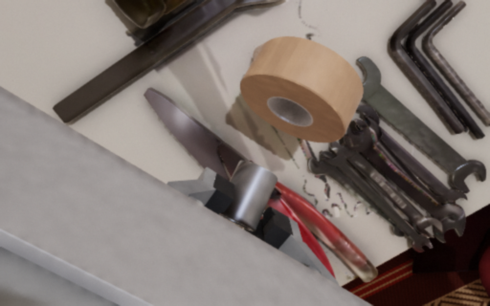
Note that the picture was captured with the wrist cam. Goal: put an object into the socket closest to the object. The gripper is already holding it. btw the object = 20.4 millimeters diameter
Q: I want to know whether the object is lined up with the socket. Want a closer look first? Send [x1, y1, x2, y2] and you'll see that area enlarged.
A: [170, 60, 370, 260]
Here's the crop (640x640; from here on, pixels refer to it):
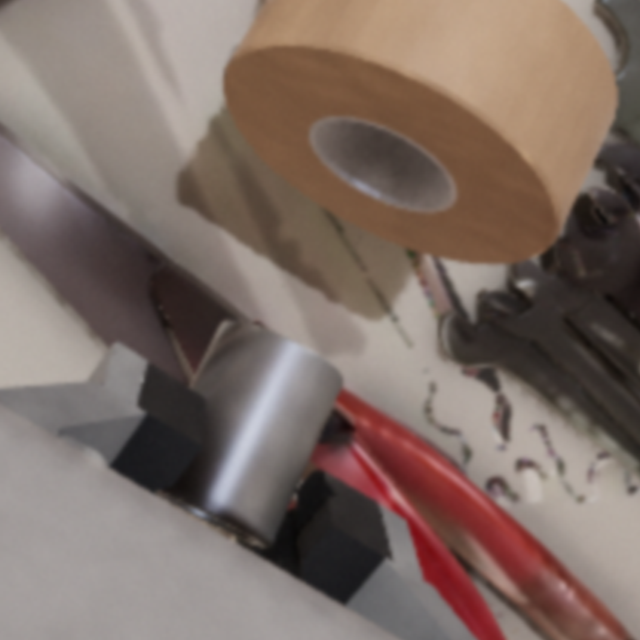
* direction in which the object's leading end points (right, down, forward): [0.43, -0.87, 0.25]
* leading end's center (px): [282, 351]
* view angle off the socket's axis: 65°
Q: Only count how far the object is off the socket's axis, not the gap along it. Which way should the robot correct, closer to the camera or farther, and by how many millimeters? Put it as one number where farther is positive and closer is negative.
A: +2.0 mm
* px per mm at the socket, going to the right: 6.3
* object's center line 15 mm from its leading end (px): [239, 443]
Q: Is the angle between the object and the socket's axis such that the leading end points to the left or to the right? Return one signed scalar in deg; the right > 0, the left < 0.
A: -3
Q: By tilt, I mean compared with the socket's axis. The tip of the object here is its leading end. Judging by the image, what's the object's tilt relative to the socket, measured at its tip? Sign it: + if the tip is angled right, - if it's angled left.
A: -3°
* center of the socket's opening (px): [381, 166]
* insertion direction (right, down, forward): [0.48, -0.85, 0.24]
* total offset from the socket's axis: 2.0 mm
